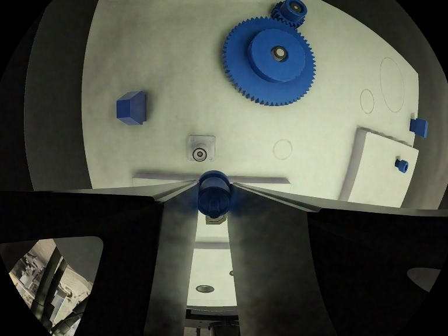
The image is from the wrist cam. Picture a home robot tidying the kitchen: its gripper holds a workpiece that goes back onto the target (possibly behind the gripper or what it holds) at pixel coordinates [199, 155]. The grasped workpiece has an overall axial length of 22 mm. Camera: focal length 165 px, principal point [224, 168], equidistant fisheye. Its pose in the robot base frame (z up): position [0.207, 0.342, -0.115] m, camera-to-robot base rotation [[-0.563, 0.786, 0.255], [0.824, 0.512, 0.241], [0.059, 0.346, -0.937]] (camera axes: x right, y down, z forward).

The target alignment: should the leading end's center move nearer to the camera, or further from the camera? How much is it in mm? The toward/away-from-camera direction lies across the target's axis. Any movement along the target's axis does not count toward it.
Nearer, 6.0 mm
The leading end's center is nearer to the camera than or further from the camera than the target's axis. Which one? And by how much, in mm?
Further, 6.0 mm
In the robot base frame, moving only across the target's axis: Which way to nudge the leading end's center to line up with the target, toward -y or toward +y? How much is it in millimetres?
-y, 10.7 mm
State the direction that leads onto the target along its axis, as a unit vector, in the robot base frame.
[0.00, 0.00, -1.00]
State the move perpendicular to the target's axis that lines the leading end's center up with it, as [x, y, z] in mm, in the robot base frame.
[-1.5, -10.7, 0.0]
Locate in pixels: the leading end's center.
[213, 184]
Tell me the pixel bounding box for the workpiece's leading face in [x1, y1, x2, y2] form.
[197, 169, 230, 198]
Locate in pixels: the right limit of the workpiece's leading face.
[229, 186]
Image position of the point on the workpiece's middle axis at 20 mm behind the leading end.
[214, 210]
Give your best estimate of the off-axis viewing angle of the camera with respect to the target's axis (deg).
16°
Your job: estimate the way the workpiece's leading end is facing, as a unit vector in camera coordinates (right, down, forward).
[-0.06, -0.35, 0.94]
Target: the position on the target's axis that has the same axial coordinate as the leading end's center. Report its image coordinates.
[195, 170]
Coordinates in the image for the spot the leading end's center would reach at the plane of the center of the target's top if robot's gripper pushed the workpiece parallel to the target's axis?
[213, 166]
